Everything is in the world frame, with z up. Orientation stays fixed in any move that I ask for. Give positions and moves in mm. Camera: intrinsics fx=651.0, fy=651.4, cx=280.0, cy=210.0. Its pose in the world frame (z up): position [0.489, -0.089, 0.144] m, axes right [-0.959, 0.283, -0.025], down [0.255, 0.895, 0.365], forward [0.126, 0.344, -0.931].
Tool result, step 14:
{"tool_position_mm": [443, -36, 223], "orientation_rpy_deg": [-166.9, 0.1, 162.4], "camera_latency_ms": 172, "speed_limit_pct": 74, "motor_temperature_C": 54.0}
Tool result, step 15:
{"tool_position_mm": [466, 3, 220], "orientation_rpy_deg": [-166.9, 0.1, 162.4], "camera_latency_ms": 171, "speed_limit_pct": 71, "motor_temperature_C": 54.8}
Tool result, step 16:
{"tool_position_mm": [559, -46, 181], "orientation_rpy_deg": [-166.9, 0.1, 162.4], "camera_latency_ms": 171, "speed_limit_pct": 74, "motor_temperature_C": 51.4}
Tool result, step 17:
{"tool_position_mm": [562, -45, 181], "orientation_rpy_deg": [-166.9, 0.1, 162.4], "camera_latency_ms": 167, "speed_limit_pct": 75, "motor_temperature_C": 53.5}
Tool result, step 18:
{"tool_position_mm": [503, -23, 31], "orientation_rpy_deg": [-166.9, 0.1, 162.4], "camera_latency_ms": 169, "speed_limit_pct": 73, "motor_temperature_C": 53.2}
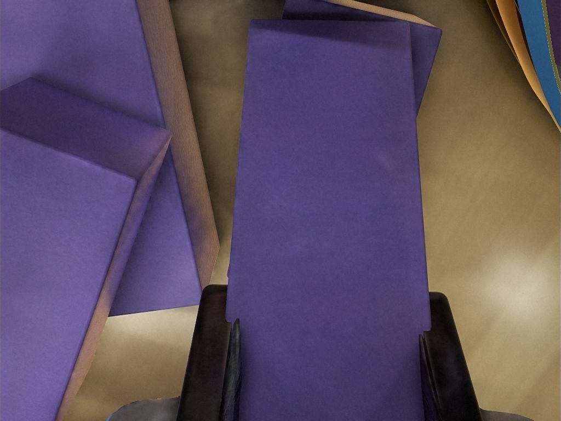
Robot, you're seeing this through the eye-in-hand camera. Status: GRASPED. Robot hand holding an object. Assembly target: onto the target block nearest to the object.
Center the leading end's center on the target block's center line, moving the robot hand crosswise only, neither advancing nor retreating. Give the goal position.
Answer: [501, -25, 31]
